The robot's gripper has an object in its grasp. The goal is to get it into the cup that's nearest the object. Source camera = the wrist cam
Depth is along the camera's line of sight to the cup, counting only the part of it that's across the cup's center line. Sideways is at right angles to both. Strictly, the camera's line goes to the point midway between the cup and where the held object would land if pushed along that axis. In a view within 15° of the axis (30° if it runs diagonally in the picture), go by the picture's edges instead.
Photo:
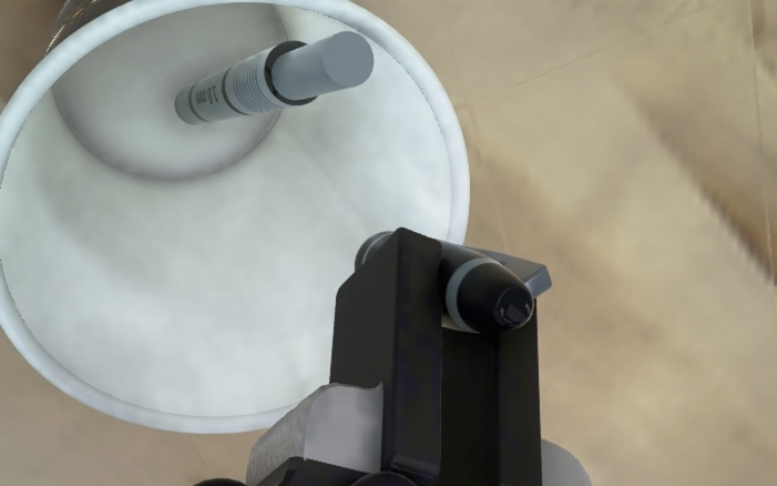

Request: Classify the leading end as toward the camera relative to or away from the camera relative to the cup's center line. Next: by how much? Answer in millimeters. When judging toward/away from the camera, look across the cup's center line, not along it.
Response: Away, 13.1 mm
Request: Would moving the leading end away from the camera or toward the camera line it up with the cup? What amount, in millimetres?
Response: Toward, 13.1 mm
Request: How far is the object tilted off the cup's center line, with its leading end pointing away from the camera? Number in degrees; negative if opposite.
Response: 18
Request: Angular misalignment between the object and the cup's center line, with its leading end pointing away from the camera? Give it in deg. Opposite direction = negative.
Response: 18
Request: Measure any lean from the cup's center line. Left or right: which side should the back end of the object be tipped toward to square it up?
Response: Left
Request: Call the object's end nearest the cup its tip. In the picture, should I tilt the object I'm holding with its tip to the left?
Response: No
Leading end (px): [387, 266]
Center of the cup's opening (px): [242, 232]
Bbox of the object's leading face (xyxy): [353, 230, 420, 301]
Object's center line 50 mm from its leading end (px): [513, 306]
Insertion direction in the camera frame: [-0.32, -0.45, 0.83]
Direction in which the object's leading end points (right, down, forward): [-0.37, -0.10, 0.92]
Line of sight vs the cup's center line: 27°
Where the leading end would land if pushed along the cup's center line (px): [369, 238]
